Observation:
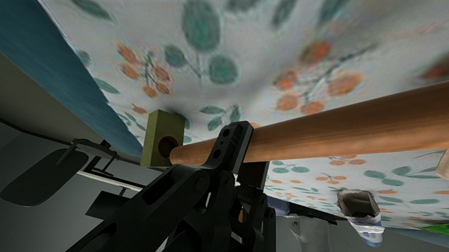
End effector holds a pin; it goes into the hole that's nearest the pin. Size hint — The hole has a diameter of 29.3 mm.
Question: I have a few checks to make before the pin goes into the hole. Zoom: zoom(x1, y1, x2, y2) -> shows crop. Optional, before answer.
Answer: zoom(140, 90, 240, 190)
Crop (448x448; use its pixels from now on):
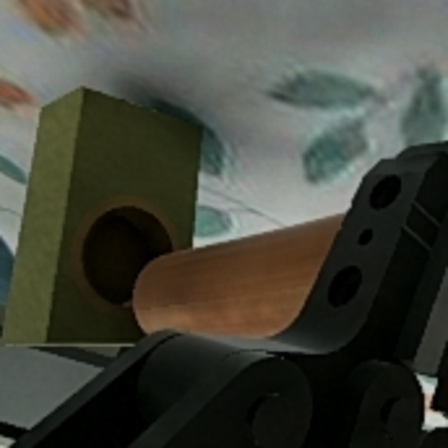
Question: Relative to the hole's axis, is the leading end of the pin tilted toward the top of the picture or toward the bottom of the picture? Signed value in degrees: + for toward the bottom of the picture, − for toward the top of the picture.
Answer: +2
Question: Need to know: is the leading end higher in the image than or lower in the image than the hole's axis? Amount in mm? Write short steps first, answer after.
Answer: Leading end at (171, 298), hole at (130, 255)
Gap along the axis ≈ 9.4 mm
Pushed straight in, it lands at (153, 300)
Its miss has a component of 47.8 px toward the bottom of the picture
Scale that way ≈ 3.38 px/mm
Offset = 47.8 / 3.38 = 14.1 mm
=> 14.1 mm lower
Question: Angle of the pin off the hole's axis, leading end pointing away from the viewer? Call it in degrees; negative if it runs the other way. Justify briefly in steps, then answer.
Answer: Leading end at (171, 298)
50 mm back along its center line: (282, 280)
If it were straight, that would be at (293, 285)
The difference has a component of 9.7 px toward the viewer
At about 3.0 px/mm, that's 9.7 / 3.0 = 3.2 mm
Its rear end leans asin(3.2 / 50) = 4° that way, so its leading end points away from the viewer
=> +4
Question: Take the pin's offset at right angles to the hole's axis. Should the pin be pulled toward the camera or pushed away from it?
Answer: pulled
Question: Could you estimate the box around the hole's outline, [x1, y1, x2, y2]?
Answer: [82, 206, 173, 306]
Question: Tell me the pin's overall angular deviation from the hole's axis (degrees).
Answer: 4
